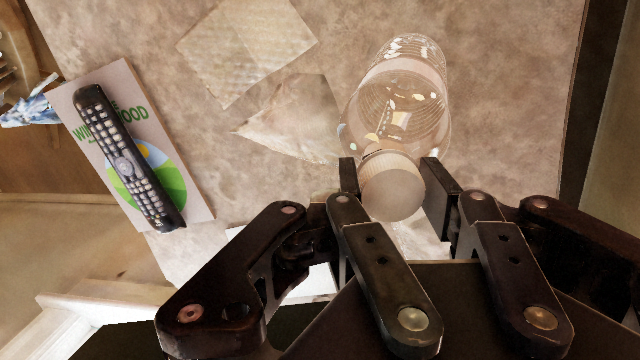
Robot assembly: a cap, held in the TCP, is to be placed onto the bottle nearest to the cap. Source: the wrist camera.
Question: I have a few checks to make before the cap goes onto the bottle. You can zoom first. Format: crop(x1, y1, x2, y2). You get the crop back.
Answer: crop(340, 100, 460, 220)
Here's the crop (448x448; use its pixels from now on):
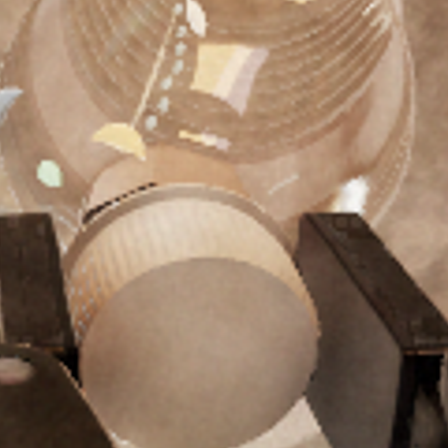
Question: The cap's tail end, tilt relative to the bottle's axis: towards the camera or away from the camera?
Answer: towards
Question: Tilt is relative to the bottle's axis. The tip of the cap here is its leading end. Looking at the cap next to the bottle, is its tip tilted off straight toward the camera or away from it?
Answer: Its tip is tilted off away from the camera.
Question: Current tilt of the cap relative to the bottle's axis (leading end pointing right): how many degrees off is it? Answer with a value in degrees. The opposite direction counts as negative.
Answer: -15
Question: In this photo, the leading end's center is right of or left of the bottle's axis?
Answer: right
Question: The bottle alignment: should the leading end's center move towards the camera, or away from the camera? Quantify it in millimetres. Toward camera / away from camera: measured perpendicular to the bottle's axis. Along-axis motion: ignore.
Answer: away, 0.8 mm
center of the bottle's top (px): (160,268)
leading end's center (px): (175,296)
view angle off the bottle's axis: 30°
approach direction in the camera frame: [0.27, -0.51, 0.82]
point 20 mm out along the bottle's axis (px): (138,353)
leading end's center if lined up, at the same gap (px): (153,296)
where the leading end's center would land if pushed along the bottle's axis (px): (181,268)
